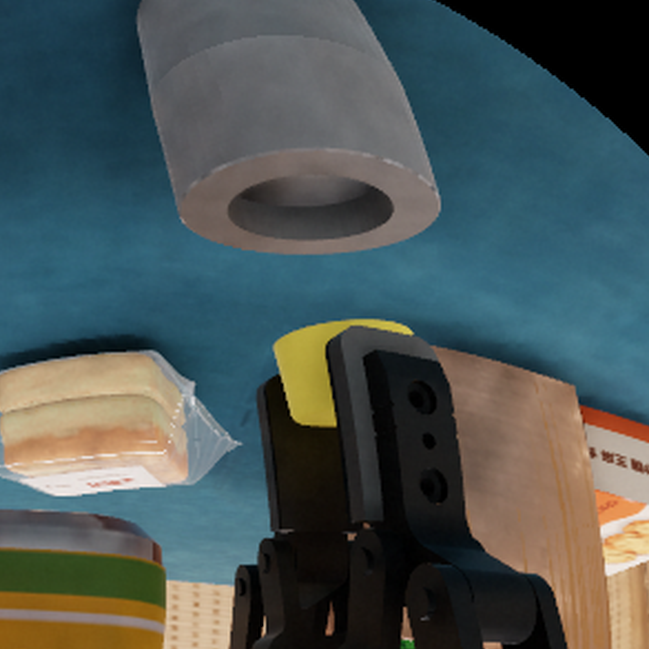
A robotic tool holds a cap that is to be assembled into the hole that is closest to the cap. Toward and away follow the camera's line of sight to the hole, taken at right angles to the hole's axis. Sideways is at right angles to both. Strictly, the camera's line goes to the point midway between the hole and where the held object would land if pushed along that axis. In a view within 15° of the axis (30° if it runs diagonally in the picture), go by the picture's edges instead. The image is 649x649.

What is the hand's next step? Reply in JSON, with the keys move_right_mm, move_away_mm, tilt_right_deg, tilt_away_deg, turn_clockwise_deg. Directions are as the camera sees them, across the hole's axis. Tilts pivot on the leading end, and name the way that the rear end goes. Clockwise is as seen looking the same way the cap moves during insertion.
{"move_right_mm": -1.3, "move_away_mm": -0.9, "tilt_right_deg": -6, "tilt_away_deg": 0, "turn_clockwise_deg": 0}
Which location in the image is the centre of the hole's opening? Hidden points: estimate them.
(310, 210)
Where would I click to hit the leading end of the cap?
(342, 340)
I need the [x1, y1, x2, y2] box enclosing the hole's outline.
[227, 174, 393, 240]
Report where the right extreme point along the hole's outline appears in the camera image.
(394, 209)
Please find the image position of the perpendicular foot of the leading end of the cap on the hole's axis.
(336, 339)
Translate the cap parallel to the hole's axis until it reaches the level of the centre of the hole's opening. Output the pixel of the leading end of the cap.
(316, 212)
